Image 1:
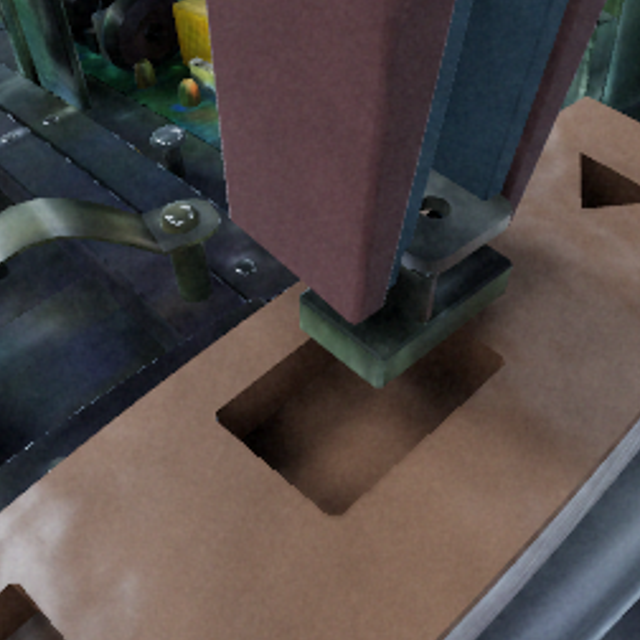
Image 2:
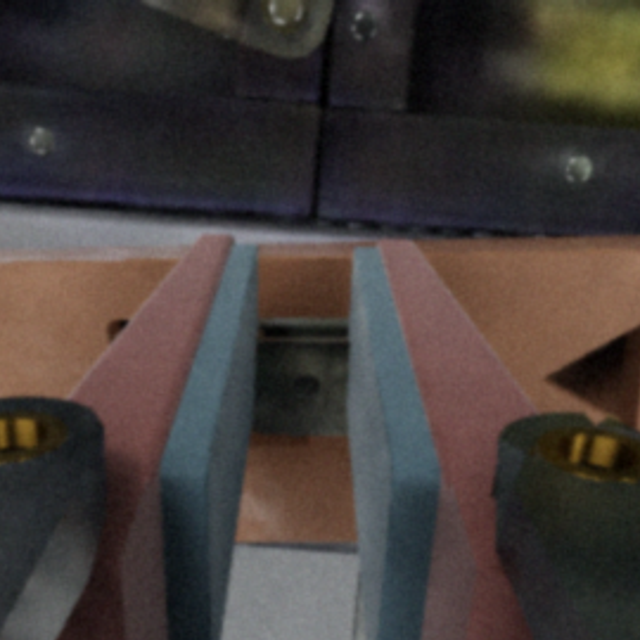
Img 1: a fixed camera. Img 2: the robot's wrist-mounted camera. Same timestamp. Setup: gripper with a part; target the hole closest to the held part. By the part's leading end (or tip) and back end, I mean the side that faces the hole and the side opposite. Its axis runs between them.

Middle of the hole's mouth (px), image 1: (364, 385)
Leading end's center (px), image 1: (406, 305)
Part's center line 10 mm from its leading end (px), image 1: (415, 242)
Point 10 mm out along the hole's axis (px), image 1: (366, 324)
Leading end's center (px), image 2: (286, 363)
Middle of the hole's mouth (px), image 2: (212, 383)
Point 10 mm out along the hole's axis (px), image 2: (203, 401)
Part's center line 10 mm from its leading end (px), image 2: (284, 383)
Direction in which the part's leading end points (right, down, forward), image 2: [0.02, -0.37, 0.93]
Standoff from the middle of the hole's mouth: 2.4 mm
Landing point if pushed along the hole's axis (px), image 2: (287, 359)
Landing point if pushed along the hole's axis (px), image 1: (405, 319)

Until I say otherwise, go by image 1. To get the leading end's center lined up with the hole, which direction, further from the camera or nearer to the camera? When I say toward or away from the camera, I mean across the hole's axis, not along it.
Nearer

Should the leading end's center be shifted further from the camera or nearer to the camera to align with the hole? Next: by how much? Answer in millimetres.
10.6 mm nearer

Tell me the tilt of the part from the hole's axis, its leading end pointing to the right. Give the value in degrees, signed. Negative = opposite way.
-3

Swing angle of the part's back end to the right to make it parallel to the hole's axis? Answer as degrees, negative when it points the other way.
-3

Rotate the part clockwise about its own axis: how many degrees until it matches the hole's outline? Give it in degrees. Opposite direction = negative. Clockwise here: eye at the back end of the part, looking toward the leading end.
-2

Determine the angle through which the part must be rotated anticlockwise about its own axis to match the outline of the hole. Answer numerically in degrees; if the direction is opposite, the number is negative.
2

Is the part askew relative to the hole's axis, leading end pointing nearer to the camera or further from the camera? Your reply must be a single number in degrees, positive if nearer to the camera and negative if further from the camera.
-1

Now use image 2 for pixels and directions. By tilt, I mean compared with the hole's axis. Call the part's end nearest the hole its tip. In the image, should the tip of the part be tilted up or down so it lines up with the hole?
down

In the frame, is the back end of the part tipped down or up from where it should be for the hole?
down
